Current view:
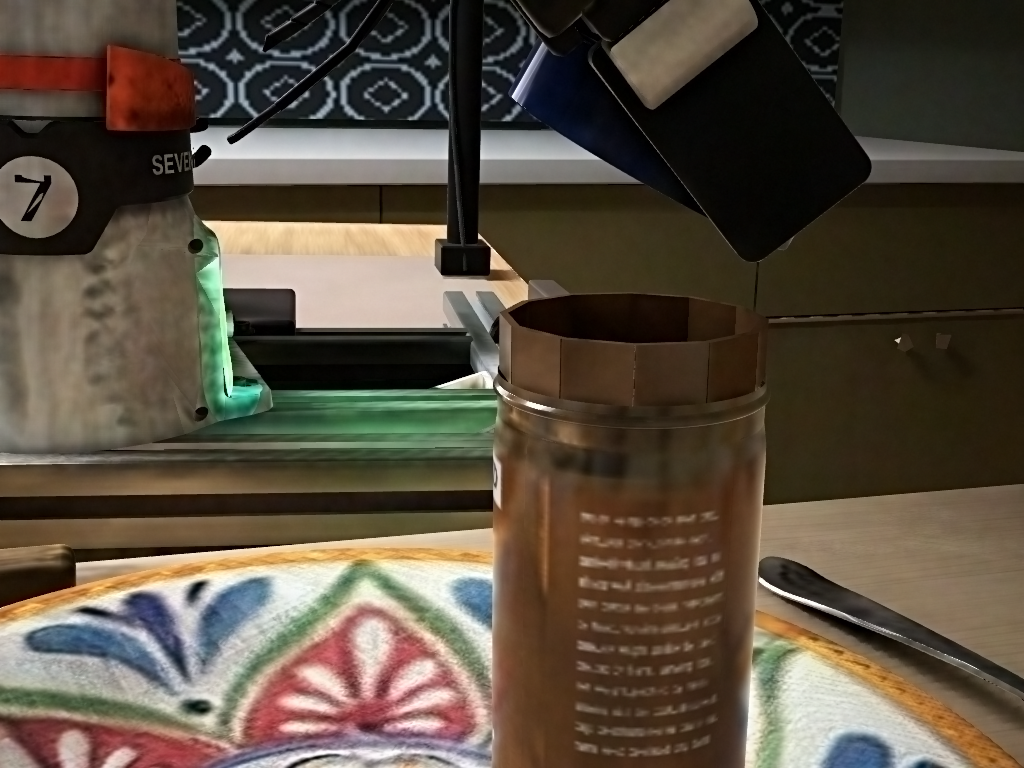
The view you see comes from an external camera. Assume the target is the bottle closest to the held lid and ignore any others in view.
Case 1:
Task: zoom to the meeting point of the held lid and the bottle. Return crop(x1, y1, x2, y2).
crop(300, 10, 810, 520)
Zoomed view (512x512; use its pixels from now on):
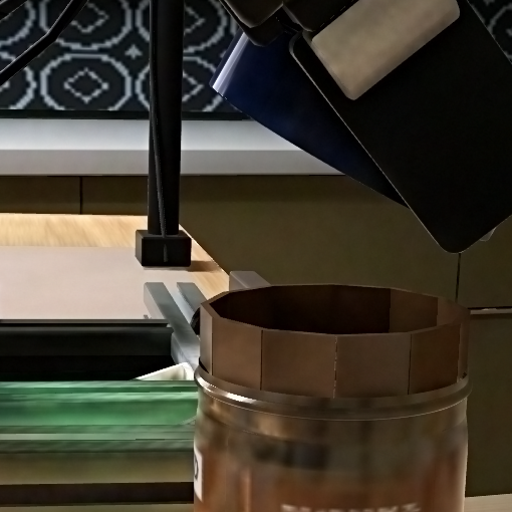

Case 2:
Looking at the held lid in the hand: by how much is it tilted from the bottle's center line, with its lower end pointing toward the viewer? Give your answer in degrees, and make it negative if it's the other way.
-1

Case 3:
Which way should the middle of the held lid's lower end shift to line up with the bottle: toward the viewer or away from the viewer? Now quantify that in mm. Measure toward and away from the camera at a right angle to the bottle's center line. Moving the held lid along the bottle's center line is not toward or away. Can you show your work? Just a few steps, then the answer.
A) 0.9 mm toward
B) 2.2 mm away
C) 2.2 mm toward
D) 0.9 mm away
Lower end at (348, 161), bottle at (334, 305)
Gap along the axis ≈ 23.9 mm
Pushed straight on, it lands at (341, 308)
Its miss has a component of 2.6 px toward the viewer
Scale that way ≈ 1.16 px/mm
Offset = 2.6 / 1.16 = 2.2 mm
Answer: B

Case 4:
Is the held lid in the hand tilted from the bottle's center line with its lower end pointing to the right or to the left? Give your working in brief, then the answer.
Lower end at (348, 161)
10 mm back along its center line: (380, 104)
If it were straight, that would be at (351, 96)
The difference has a component of 29.0 px to the right
At about 6.39 px/mm, that's 29.0 / 6.39 = 4.5 mm
Its tail end leans asin(4.5 / 10) = 27° that way, so its lower end points to the left
Answer: left
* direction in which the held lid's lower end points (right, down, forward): [-0.47, 0.84, 0.28]
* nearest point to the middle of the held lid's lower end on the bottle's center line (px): (342, 160)
